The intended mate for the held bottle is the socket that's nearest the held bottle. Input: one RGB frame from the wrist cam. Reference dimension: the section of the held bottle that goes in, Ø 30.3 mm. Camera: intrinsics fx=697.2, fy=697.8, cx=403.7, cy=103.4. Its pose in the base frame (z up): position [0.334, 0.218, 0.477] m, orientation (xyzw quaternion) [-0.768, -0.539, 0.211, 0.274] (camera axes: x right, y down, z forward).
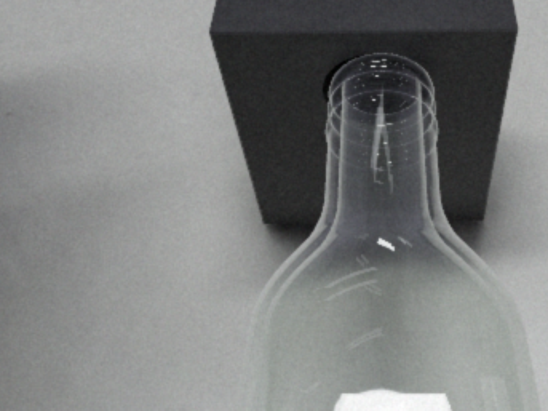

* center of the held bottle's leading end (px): x=381, y=87
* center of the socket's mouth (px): x=375, y=91
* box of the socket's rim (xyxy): [322, 54, 428, 124]
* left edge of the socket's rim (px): x=322, y=91
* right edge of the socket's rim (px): x=428, y=91
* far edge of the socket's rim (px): x=376, y=124
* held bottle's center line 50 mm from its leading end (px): x=382, y=241
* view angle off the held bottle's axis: 47 degrees
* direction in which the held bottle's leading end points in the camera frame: [-0.03, -0.75, 0.66]
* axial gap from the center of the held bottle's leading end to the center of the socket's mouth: 2.7 mm
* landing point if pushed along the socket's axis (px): x=381, y=80
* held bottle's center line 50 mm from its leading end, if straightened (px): x=382, y=243
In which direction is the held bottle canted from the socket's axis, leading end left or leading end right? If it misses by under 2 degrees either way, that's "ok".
ok
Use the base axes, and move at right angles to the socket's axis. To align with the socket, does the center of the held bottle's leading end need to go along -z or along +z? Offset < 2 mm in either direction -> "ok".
-z
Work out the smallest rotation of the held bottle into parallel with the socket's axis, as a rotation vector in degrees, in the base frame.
[0, 1, 0]
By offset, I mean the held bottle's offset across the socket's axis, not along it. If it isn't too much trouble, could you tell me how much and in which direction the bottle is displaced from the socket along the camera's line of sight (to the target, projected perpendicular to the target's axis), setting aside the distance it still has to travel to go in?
4.7 mm toward the camera
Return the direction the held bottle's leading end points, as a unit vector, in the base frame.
[-0.95, 0.30, -0.02]
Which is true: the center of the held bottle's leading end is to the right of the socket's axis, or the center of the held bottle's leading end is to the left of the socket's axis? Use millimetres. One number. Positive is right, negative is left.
1.7
